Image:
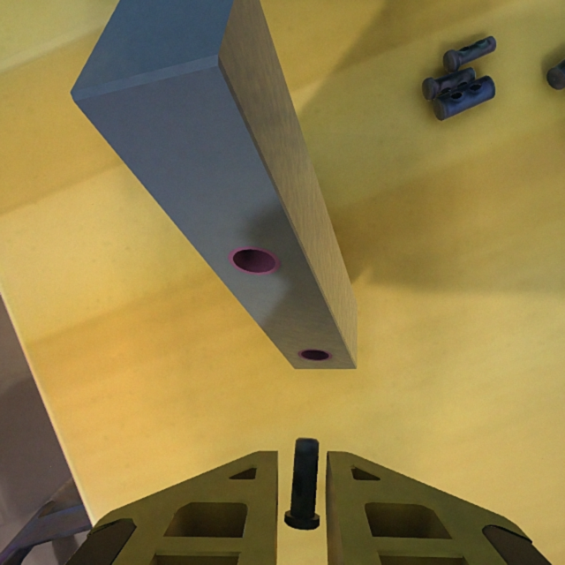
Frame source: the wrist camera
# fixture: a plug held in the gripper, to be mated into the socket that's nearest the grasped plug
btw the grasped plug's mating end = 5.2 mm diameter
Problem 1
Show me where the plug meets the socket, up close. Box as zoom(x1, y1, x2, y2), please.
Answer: zoom(210, 280, 470, 540)
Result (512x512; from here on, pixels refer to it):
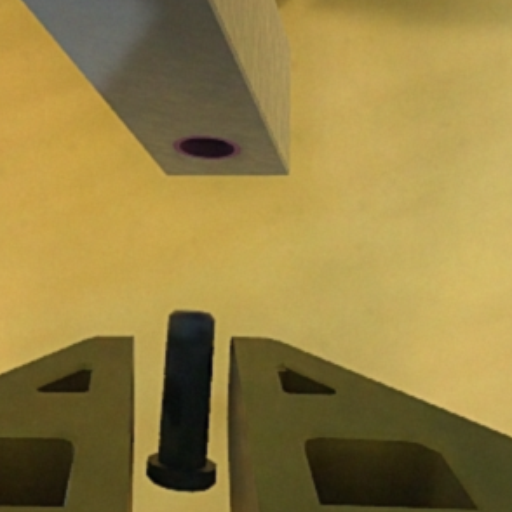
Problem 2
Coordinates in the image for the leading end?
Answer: x=192, y=311
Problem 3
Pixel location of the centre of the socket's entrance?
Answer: x=206, y=148
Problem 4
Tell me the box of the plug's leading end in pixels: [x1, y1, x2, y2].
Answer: [169, 308, 215, 314]
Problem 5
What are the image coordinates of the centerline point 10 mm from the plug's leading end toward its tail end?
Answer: x=185, y=411
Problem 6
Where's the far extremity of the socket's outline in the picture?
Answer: x=206, y=157
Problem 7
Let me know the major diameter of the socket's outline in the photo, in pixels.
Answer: 56 px
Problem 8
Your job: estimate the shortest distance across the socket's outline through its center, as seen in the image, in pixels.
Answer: 19 px
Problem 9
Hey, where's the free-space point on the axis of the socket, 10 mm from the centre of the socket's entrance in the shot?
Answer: x=201, y=235
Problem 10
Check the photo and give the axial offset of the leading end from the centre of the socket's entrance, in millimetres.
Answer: 17.3 mm
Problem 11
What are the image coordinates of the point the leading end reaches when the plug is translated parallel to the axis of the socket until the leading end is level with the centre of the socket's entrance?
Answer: x=201, y=160
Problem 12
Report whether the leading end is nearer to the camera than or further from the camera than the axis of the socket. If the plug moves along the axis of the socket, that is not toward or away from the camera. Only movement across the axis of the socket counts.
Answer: further
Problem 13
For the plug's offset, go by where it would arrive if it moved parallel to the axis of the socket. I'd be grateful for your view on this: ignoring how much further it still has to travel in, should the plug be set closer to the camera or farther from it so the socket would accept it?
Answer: closer
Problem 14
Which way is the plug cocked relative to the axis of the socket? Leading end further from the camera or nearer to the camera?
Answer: nearer
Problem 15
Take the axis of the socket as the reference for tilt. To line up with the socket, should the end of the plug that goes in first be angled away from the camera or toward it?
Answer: away
